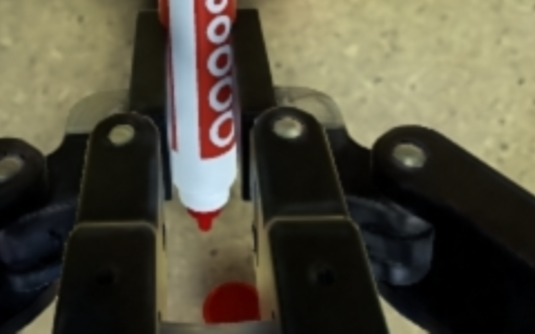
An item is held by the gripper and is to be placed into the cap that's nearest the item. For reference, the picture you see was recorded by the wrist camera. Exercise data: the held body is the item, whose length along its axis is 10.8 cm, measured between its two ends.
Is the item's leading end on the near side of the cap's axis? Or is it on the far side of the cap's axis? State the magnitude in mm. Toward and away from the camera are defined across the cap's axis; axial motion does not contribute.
0.9 mm to the far side
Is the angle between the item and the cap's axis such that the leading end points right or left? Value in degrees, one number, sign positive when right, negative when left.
-8
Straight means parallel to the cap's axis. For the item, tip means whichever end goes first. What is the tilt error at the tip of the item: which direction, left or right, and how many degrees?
Left, 8°
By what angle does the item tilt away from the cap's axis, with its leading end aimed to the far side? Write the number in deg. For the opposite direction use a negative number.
+5
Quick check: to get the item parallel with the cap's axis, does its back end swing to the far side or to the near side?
far side
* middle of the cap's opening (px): (233, 306)
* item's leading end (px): (205, 226)
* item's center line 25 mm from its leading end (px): (201, 141)
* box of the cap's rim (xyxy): [208, 285, 259, 329]
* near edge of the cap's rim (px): (238, 329)
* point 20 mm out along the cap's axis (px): (220, 240)
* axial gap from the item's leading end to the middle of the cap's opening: 24.1 mm
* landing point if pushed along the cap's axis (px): (221, 306)
